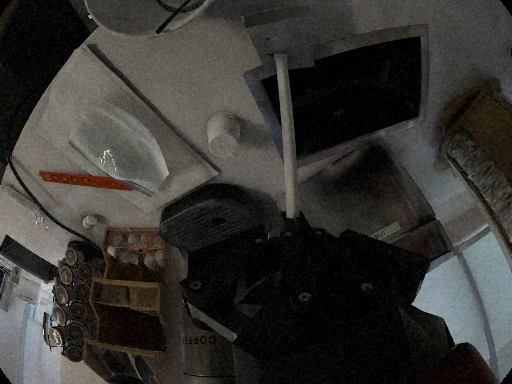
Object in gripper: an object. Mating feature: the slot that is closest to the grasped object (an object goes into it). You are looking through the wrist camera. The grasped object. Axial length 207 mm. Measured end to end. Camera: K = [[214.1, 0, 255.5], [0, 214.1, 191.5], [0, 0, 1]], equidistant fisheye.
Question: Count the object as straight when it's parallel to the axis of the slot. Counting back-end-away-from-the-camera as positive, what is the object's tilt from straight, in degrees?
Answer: -4 degrees
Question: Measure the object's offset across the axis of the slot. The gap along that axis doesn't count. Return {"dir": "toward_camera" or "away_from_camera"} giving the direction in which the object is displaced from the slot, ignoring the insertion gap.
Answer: {"dir": "toward_camera"}
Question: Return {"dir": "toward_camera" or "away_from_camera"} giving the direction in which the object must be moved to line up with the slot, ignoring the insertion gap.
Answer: {"dir": "away_from_camera"}
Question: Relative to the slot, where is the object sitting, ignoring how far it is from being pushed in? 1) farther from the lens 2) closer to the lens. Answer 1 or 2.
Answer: 2
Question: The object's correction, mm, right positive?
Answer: -7 mm
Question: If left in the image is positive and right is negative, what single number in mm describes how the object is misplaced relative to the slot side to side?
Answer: -7 mm
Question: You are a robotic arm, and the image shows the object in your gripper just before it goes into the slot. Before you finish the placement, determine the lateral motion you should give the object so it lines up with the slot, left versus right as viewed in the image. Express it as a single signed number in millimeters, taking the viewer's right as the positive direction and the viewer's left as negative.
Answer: -7 mm
